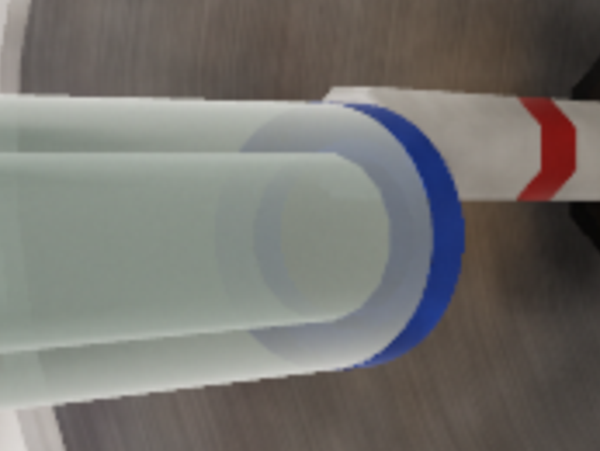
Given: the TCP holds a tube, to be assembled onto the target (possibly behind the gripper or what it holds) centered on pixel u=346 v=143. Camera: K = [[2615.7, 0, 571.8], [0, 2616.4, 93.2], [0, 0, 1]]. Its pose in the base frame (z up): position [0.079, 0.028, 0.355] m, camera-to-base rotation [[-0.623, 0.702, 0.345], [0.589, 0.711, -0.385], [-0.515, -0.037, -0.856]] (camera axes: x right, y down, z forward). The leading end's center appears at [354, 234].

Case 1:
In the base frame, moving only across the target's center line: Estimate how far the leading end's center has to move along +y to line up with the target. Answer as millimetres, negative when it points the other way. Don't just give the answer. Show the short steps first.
Move toward the bottom of the picture ≈ -9.7 mm, along [0.69, 0.72, 0.00]
Move to the far side ≈ 2.1 mm, along [0.72, -0.69, 0.00]
y: -9.7 × 0.72 + 2.1 × -0.69 = -8.4 mm
Answer: -8.4
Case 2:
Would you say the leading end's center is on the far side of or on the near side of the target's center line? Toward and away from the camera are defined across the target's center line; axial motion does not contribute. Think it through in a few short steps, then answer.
Leading end at [354, 234], target at [346, 143]
Gap along the axis ≈ 1.2 mm
Pushed straight on, it lands at [361, 234]
Its miss has a component of 15.9 px to the near side
Scale that way ≈ 7.63 px/mm
Offset = 15.9 / 7.63 = 2.1 mm
Answer: Near side
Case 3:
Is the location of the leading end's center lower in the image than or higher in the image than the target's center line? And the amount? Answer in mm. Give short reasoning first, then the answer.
Leading end at [354, 234], target at [346, 143]
Gap along the axis ≈ 1.2 mm
Pushed straight on, it lands at [361, 234]
Its miss has a component of 91.4 px toward the bottom of the picture
Scale that way ≈ 9.38 px/mm
Offset = 91.4 / 9.38 = 9.7 mm
Answer: 9.7 mm lower
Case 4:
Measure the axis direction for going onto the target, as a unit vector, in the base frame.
[0.00, 0.00, -1.00]
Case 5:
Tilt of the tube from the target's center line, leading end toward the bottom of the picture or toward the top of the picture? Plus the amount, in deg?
1° up
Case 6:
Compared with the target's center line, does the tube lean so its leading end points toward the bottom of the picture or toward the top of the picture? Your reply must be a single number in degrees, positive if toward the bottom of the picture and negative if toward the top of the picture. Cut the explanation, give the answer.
-1
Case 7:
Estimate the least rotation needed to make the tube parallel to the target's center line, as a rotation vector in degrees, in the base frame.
[1, 0, 0]
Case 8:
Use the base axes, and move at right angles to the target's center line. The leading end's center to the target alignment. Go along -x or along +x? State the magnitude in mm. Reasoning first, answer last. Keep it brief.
Move toward the bottom of the picture ≈ -9.7 mm, along [0.69, 0.72, 0.00]
Move to the far side ≈ 2.1 mm, along [0.72, -0.69, 0.00]
x: -9.7 × 0.69 + 2.1 × 0.72 = -5.2 mm
Answer: 5.2 mm -x
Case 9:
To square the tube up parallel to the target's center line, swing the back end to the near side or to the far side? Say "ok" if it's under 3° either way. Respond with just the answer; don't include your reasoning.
ok
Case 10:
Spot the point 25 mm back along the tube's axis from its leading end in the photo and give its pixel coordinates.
[207, 241]
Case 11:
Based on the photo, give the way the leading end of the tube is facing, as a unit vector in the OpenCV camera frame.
[0.50, 0.02, 0.86]
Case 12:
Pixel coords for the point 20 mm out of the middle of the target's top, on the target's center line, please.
[229, 138]
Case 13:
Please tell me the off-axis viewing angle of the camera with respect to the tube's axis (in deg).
35
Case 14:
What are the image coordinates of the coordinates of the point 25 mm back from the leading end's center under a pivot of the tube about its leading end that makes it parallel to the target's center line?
[204, 237]
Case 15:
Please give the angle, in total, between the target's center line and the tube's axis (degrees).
1
